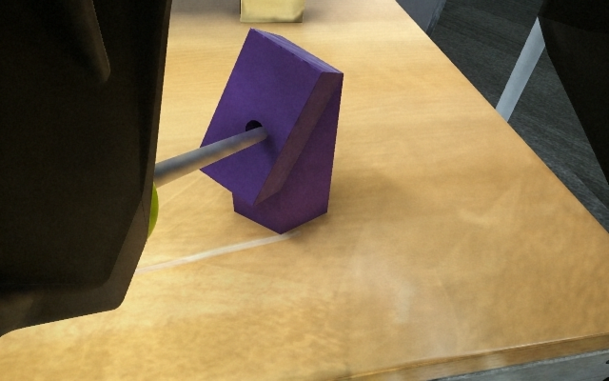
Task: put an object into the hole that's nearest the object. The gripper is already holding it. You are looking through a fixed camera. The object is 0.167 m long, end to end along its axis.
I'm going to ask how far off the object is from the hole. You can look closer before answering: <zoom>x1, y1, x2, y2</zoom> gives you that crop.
<zoom>210, 70, 310, 170</zoom>
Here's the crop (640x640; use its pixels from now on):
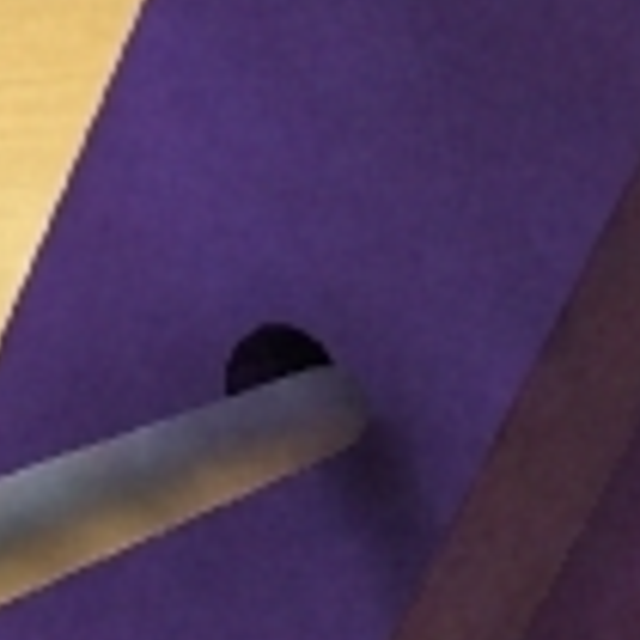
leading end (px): [335, 405]
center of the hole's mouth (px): [282, 390]
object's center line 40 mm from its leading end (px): [22, 538]
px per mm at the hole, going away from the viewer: 15.7
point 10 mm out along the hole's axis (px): [196, 410]
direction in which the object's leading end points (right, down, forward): [0.22, -0.27, 0.94]
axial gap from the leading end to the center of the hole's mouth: 2 mm
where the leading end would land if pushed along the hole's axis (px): [347, 402]
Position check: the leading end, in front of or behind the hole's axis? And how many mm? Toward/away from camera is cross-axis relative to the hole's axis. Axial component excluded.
in front, 4 mm
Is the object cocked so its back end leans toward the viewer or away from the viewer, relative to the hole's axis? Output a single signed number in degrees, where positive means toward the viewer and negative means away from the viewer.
7
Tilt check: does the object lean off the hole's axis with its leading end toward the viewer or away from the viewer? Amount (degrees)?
away, 7°
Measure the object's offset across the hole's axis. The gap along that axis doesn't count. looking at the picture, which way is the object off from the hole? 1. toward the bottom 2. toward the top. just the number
1
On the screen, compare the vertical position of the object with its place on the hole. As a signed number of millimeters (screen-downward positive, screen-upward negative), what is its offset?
+2 mm
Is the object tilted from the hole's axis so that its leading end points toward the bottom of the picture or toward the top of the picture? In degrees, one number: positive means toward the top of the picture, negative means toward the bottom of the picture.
3
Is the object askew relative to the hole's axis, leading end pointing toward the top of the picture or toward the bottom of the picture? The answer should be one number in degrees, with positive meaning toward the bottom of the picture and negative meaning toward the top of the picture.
-3
